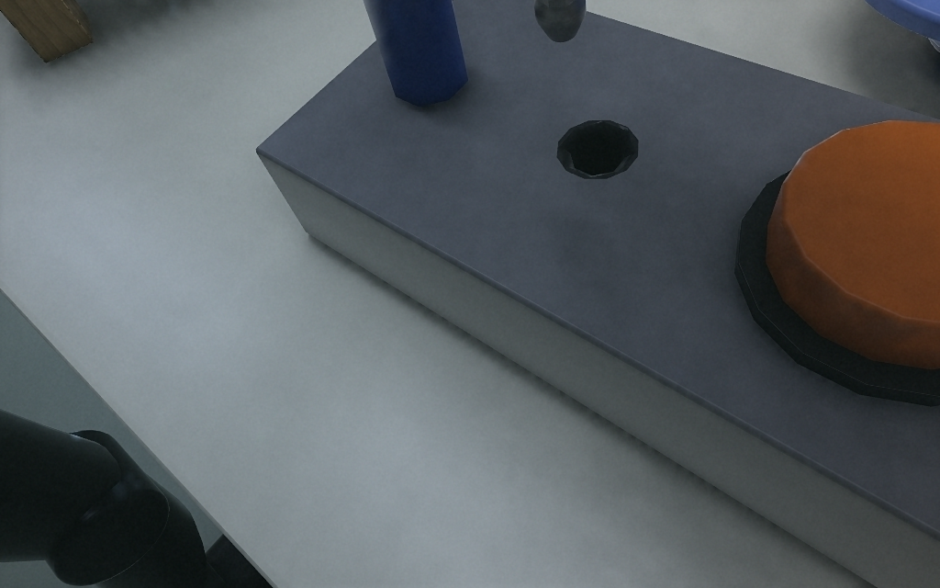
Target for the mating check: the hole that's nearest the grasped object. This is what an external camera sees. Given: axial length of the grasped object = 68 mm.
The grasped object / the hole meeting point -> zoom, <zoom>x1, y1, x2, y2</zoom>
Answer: <zoom>430, 0, 720, 290</zoom>
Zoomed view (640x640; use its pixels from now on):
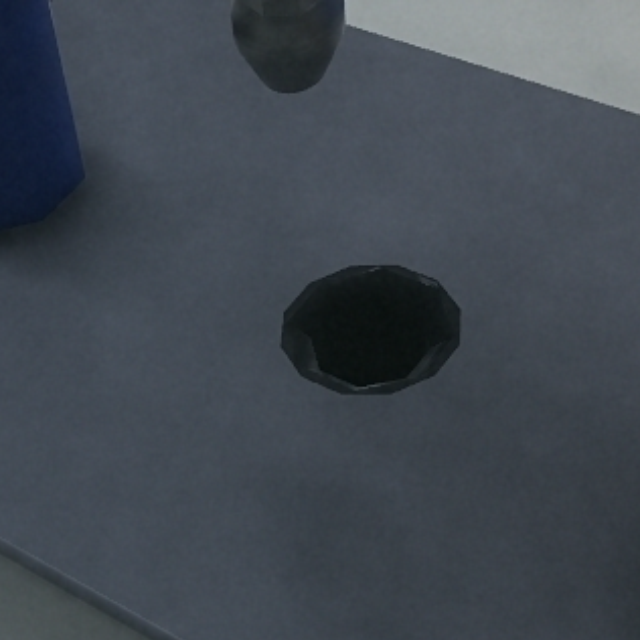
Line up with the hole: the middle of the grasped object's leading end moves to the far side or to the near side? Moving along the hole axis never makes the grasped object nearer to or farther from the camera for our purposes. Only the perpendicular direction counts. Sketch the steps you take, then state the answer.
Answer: Bottom at (293, 70), hole at (370, 327)
Gap along the axis ≈ 23.1 mm
Pushed straight in, it lands at (306, 297)
Its miss has a component of 35.2 px to the far side
Scale that way ≈ 8.4 px/mm
Offset = 35.2 / 8.4 = 4.2 mm
Answer: Near side
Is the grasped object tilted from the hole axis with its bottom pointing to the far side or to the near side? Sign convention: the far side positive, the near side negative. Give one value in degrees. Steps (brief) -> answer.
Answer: If it were straight, the grasped object would be seen about 54° from end-on
It's seen about 46° from end-on
Its top leans 54 - 46 = 8° to the near side, so its bottom points to the far side
Answer: 8
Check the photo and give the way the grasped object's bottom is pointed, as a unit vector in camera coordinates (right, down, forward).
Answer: [0.20, 0.41, 0.89]
